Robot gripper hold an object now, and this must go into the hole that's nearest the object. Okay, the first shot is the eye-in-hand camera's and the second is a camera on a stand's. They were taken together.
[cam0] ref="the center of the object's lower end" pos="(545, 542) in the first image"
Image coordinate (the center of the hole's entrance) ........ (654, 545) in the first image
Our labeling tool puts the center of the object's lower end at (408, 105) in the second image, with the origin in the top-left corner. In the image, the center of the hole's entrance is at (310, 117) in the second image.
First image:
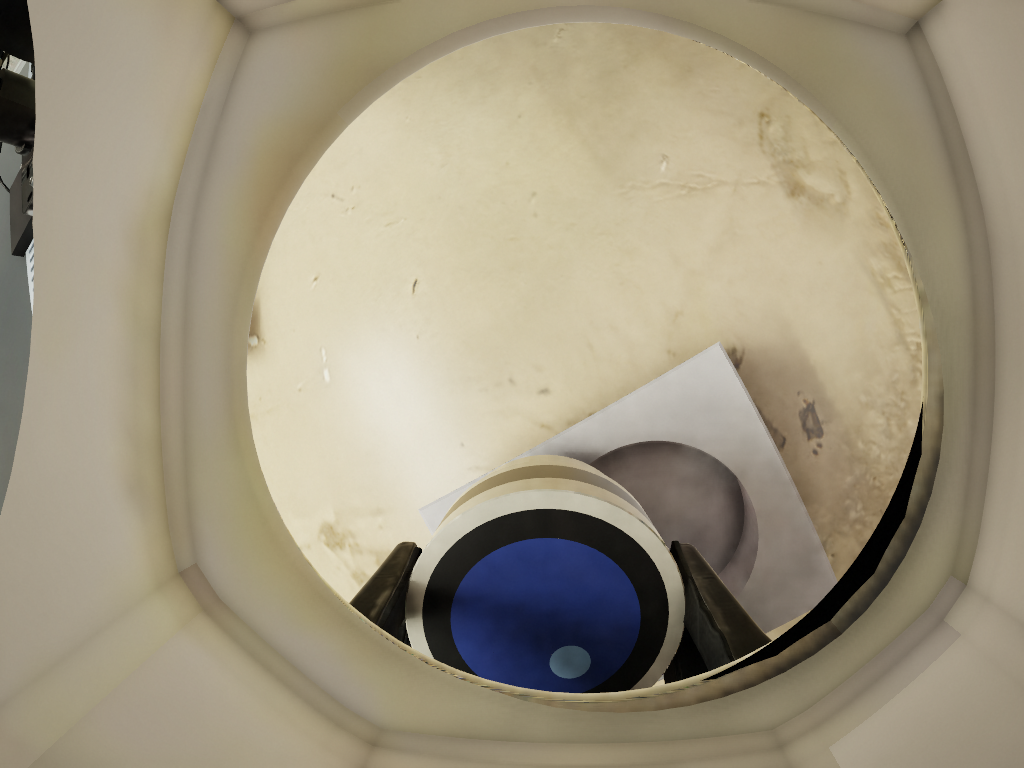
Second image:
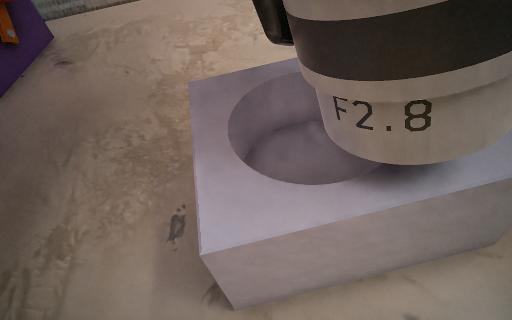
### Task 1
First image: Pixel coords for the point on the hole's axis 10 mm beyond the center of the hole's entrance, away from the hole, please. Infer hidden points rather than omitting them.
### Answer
(653, 557)
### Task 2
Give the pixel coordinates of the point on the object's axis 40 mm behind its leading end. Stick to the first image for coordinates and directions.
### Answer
(545, 610)
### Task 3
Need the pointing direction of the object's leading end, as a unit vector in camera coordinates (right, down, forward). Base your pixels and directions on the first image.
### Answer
[0.06, -0.05, 1.00]
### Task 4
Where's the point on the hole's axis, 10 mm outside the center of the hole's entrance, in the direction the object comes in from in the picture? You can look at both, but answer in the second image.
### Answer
(310, 93)
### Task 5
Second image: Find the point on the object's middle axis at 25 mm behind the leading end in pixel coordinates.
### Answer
(407, 19)
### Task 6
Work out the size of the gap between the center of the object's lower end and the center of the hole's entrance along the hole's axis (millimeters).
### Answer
10.3 mm
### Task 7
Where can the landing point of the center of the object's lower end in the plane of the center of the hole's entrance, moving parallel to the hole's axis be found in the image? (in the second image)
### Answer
(400, 131)
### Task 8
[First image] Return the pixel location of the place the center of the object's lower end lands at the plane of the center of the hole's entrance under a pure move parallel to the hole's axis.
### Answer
(553, 531)
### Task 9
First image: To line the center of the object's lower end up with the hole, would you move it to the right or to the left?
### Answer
Right
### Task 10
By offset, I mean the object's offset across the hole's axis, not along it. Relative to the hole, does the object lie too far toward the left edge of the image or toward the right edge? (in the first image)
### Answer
It lies too far toward the left edge.
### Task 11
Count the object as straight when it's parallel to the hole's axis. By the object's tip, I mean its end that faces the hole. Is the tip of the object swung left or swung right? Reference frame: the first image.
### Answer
It's swung left.
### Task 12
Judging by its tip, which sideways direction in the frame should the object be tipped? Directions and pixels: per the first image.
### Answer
Right
